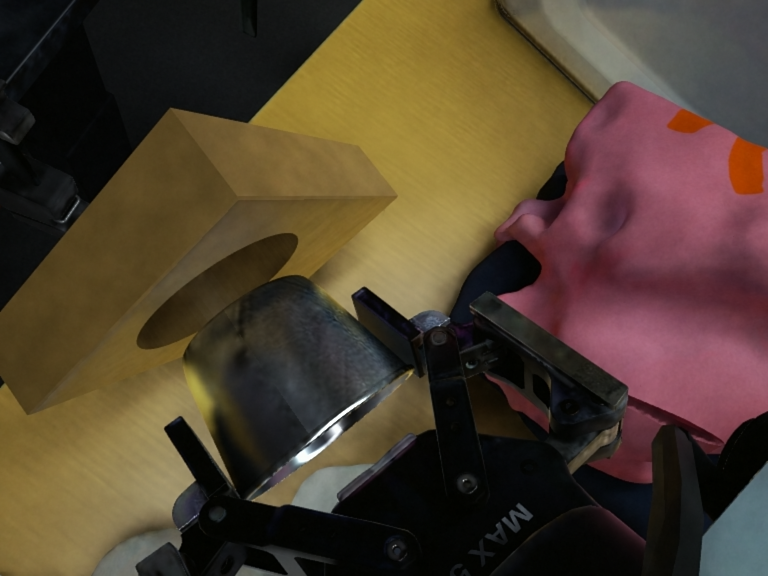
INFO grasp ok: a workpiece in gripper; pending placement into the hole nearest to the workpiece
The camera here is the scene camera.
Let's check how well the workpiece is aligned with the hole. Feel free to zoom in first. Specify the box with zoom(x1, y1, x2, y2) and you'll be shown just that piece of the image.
zoom(60, 190, 350, 480)
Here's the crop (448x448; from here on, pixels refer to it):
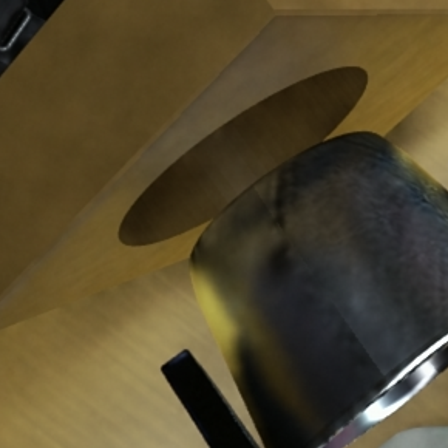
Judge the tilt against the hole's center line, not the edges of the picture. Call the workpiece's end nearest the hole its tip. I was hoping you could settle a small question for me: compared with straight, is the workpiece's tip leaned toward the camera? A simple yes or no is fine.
No
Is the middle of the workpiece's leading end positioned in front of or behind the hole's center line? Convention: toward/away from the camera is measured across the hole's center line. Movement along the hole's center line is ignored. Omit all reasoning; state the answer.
Behind
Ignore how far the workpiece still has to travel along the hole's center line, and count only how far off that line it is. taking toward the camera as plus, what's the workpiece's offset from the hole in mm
-16.1 mm
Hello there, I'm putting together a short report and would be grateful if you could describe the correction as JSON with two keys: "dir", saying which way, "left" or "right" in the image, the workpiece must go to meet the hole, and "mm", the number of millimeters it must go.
{"dir": "left", "mm": 0.8}
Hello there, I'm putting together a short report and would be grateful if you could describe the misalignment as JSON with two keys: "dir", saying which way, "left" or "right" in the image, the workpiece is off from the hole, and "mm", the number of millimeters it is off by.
{"dir": "right", "mm": 0.8}
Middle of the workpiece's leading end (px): (286, 200)
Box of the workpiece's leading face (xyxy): [185, 127, 378, 270]
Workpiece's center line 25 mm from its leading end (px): (344, 278)
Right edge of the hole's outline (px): (368, 76)
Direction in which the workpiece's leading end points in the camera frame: [-0.62, -0.76, 0.19]
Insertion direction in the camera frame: [-0.61, -0.79, 0.10]
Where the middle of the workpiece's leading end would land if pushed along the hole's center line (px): (263, 169)
